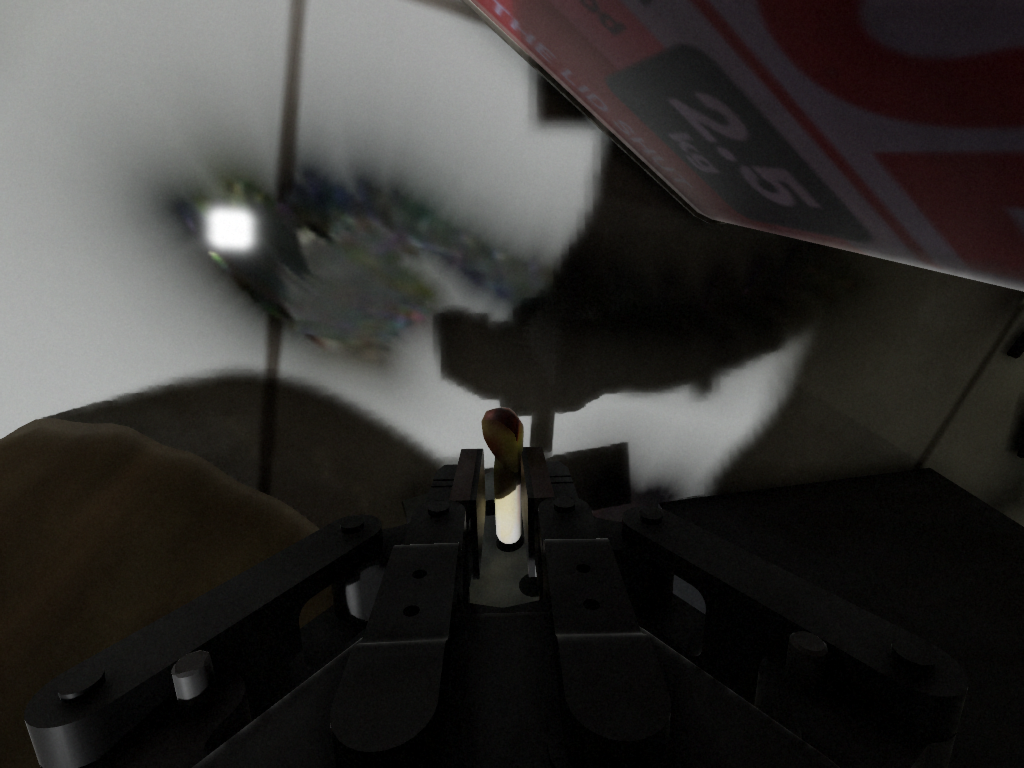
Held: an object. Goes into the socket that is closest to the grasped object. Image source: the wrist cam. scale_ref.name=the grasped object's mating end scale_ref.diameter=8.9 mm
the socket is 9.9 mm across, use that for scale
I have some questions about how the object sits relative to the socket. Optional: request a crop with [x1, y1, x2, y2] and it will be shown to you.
[440, 450, 580, 590]
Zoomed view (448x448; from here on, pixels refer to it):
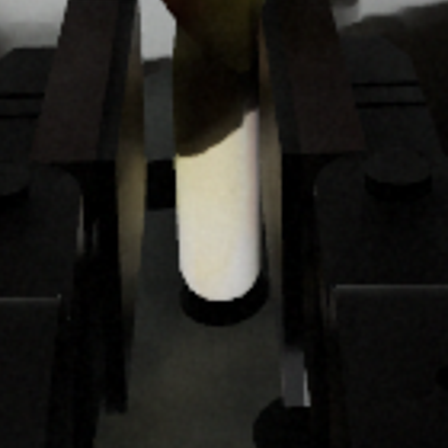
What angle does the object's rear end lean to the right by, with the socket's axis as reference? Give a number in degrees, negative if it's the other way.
5
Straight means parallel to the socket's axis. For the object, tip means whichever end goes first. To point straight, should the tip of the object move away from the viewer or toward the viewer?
toward
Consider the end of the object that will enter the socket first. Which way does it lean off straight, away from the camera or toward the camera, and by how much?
Away from the camera, 12°
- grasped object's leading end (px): (221, 273)
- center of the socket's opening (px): (224, 293)
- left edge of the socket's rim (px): (179, 302)
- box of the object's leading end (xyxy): [182, 241, 260, 305]
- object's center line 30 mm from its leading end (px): (215, 78)
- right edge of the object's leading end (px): (260, 268)
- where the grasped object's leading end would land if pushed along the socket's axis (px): (223, 289)
